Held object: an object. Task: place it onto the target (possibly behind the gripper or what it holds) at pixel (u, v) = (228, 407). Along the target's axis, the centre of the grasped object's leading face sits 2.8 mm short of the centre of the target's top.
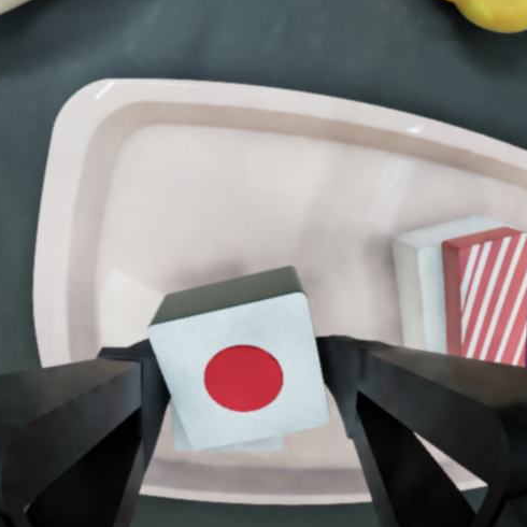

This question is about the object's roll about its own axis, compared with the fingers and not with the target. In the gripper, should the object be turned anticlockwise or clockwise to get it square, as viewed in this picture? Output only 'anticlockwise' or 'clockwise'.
clockwise

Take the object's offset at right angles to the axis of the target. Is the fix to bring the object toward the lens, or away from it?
Away from the lens, 24.3 mm.

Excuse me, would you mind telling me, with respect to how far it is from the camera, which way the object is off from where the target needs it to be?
Too near the camera

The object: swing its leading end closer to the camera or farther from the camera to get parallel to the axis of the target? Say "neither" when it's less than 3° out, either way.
neither

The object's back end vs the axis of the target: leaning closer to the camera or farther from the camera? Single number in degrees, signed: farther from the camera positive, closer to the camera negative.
1.1

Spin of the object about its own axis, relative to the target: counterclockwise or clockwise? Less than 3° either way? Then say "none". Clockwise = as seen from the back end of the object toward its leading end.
Counterclockwise

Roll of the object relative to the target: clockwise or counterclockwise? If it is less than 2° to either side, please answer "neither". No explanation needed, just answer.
Counterclockwise

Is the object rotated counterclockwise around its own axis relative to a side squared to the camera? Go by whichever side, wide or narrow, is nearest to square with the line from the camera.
Yes

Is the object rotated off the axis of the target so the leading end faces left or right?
Right

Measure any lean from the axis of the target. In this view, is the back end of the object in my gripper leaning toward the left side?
Yes
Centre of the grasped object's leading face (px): (244, 340)
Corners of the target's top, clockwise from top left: (165, 353), (292, 354), (283, 451), (173, 452)
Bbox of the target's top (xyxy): [165, 353, 292, 452]
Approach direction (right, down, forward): [-0.08, -0.31, 0.95]
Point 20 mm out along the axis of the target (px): (230, 448)
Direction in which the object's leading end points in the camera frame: [-0.03, -0.33, 0.94]
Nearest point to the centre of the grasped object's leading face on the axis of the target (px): (229, 412)
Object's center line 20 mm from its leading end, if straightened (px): (248, 376)
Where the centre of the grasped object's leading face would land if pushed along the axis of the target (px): (243, 336)
